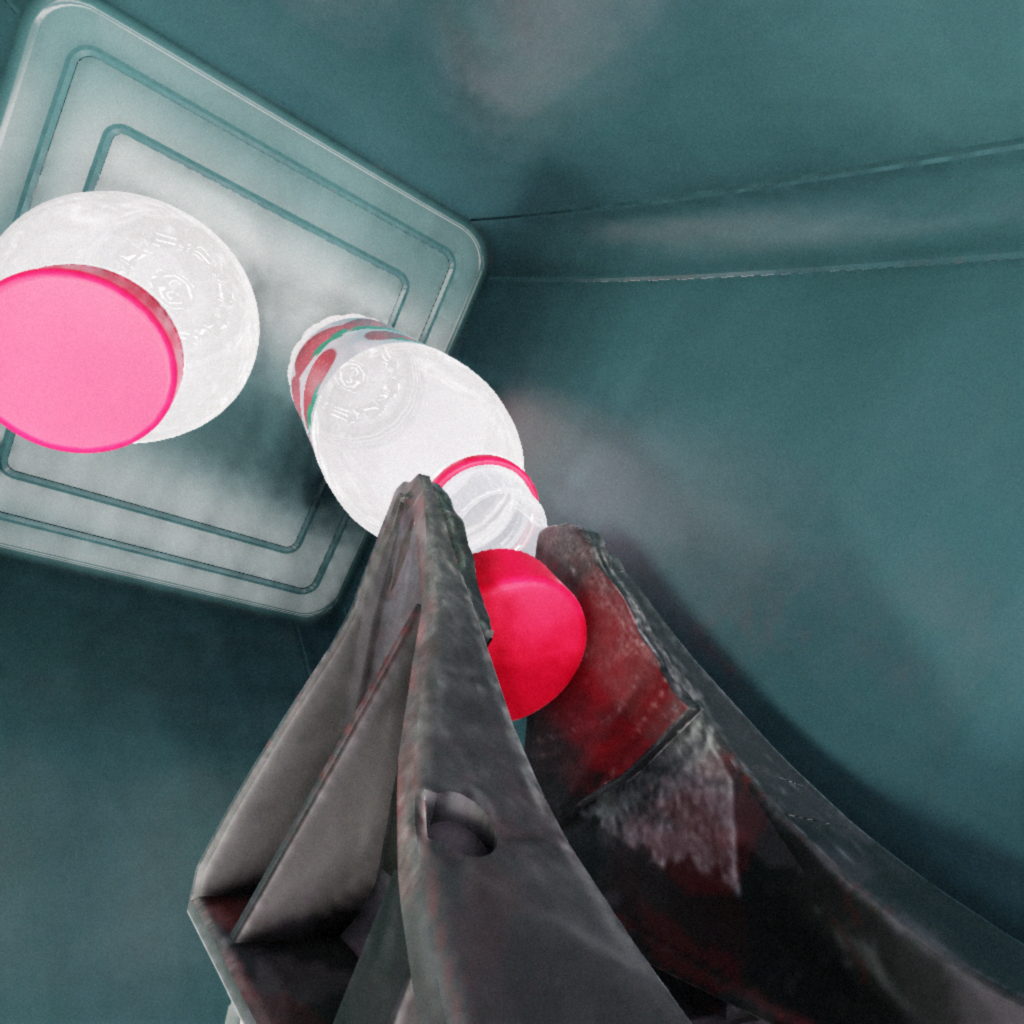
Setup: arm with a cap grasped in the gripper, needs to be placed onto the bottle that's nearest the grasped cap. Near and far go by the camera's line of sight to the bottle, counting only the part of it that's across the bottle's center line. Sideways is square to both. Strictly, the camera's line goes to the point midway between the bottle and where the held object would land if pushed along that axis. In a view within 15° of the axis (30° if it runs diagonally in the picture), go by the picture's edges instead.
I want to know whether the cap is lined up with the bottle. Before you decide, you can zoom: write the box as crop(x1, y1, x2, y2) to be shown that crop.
crop(260, 410, 570, 720)
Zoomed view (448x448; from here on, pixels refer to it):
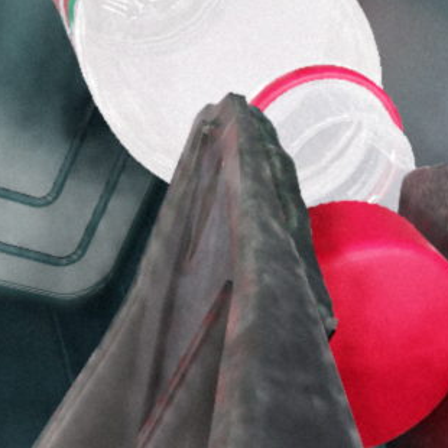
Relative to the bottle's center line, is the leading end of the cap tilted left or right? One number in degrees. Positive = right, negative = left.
-1
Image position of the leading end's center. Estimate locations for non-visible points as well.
(331, 304)
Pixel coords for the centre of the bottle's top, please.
(347, 183)
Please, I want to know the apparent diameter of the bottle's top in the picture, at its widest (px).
152 px
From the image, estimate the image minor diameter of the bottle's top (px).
129 px
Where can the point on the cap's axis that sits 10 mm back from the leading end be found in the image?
(358, 340)
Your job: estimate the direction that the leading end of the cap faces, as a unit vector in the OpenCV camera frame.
[-0.38, -0.33, 0.86]
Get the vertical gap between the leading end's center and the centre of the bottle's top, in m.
0.0242 m
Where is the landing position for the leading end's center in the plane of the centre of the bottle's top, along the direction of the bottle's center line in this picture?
(280, 231)
